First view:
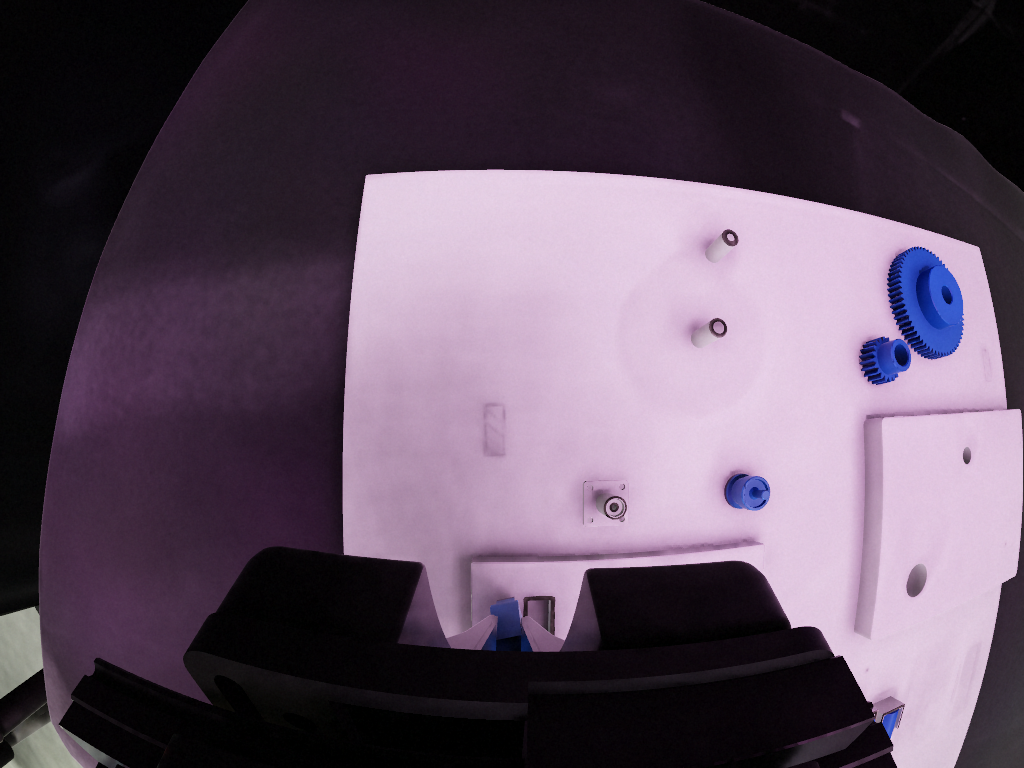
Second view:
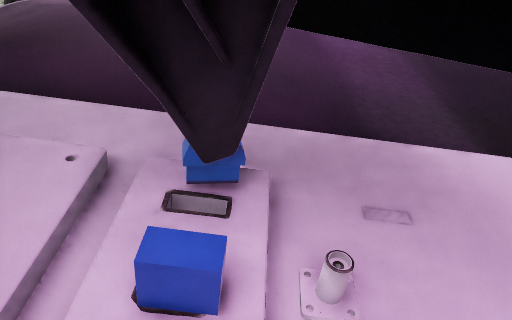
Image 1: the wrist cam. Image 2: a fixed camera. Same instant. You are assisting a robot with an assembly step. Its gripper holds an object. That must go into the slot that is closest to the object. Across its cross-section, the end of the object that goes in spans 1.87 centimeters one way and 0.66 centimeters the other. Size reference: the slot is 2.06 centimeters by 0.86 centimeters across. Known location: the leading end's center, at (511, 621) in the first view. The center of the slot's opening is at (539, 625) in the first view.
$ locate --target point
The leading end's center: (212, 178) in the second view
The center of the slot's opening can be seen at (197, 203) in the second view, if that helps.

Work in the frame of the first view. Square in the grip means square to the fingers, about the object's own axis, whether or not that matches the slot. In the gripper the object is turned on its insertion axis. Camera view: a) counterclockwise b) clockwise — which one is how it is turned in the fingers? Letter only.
a
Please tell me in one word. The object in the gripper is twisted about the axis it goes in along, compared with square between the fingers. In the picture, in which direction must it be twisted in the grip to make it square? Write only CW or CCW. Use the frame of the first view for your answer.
CW
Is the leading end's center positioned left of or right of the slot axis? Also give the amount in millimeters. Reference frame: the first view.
10 mm left
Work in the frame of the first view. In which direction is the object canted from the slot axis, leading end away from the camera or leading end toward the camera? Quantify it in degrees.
0.3° toward
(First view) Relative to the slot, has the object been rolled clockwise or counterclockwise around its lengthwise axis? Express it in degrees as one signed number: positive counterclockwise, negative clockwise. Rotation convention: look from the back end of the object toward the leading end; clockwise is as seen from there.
13.5
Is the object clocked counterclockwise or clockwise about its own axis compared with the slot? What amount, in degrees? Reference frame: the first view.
13.5° counterclockwise
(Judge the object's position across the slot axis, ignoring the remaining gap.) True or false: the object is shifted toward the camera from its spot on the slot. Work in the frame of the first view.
True
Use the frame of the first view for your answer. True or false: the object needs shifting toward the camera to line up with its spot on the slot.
False
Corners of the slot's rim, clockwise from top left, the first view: (527, 600), (551, 599), (550, 649), (527, 650)
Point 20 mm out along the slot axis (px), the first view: (543, 646)
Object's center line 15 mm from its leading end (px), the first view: (511, 637)
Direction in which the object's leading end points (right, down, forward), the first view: [0.00, 0.14, 0.99]
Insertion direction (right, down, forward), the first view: [-0.02, 0.14, 0.99]
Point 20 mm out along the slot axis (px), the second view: (199, 156)
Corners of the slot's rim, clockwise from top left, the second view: (170, 191), (228, 198), (225, 215), (165, 207)
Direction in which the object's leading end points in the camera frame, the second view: [-0.11, 0.83, 0.55]
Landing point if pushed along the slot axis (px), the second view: (211, 186)
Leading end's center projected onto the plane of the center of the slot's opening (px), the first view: (511, 617)
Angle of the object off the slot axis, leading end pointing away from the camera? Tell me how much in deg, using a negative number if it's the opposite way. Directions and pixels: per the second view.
-1.4
